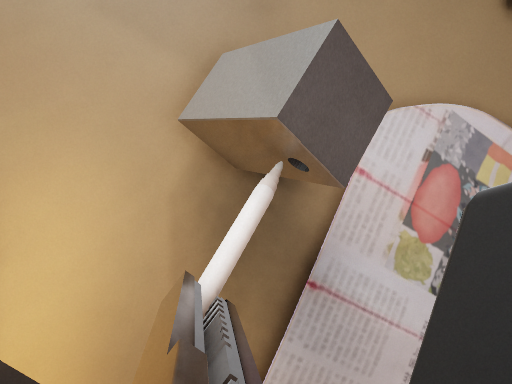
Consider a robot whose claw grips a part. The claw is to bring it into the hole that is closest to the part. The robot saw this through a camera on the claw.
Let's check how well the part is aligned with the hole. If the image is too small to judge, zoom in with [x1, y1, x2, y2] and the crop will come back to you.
[230, 130, 350, 250]
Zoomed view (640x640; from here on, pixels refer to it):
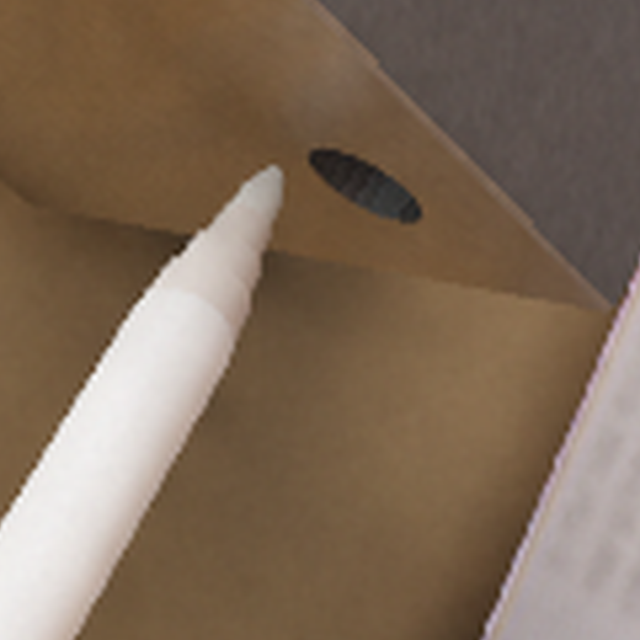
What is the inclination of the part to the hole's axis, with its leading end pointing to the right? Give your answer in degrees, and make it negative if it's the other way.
-1
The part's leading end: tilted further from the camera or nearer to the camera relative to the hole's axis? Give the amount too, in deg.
Further, 22°
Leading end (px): (276, 172)
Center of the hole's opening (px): (364, 185)
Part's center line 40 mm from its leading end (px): (45, 567)
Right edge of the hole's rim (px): (421, 219)
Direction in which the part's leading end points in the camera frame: [0.43, -0.71, 0.56]
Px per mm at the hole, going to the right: 12.8
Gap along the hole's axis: 2.5 mm
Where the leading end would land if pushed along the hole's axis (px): (292, 145)
